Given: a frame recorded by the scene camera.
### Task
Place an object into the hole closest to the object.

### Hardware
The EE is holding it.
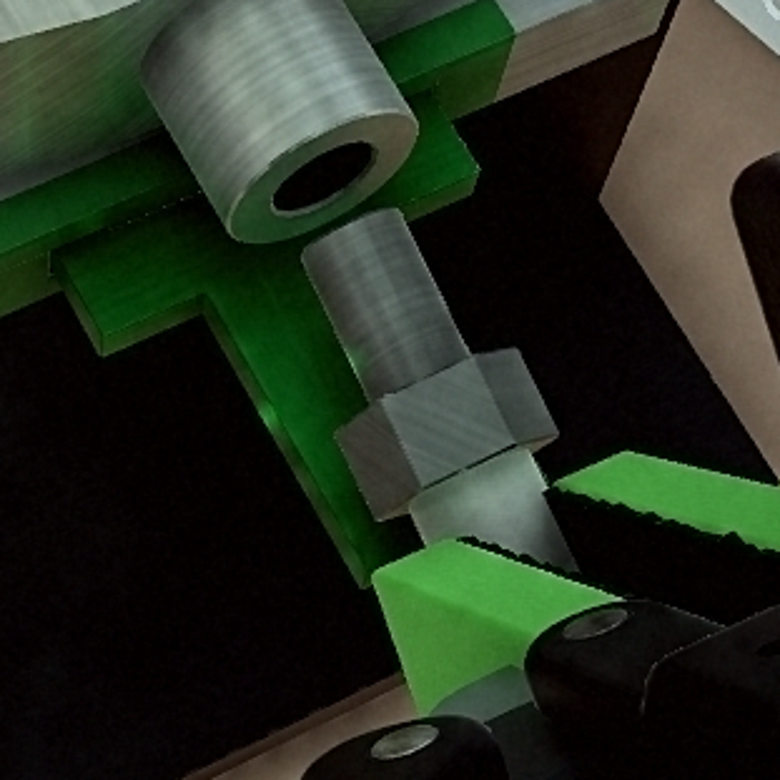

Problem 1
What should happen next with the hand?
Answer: Swing the object's rear end 5 deg right and 9 deg closer to the camera, pivoting on its leading end. Shift the object 0.05 cm right. Then guide it straight in.
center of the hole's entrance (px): (323, 178)
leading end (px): (348, 231)
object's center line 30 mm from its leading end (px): (492, 529)
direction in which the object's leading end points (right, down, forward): [-0.42, -0.89, 0.15]

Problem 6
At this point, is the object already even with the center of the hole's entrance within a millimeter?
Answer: no
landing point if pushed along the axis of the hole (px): (319, 181)
